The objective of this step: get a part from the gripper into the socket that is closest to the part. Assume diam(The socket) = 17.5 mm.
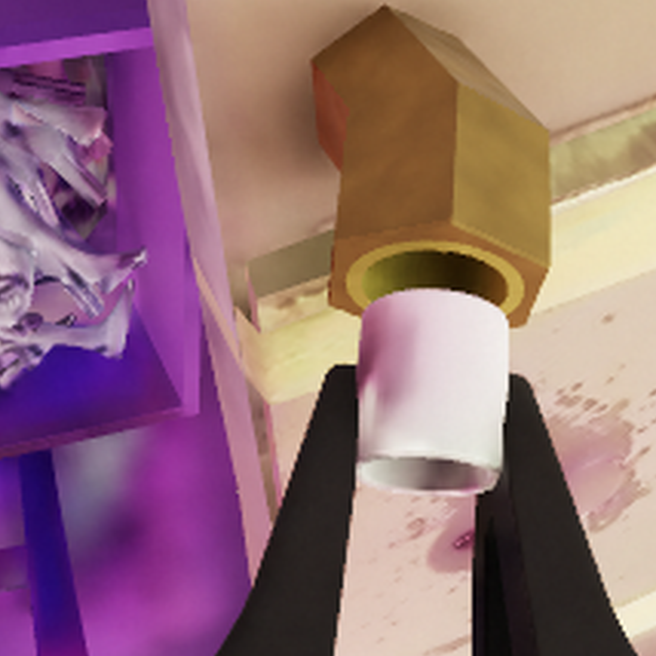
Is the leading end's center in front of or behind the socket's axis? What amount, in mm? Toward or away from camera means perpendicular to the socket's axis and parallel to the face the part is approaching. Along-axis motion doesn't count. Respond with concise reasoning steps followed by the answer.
Leading end at (434, 319), socket at (434, 288)
Gap along the axis ≈ 8.8 mm
Pushed straight in, it lands at (438, 250)
Its miss has a component of 38.0 px toward the viewer
Scale that way ≈ 4.41 px/mm
Offset = 38.0 / 4.41 = 8.6 mm
=> In front, 8.6 mm
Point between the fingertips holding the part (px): (423, 391)
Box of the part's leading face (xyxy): [361, 288, 507, 347]
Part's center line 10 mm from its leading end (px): (429, 406)
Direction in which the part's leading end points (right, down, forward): [0.07, -0.87, 0.49]
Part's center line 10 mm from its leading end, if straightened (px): (429, 404)
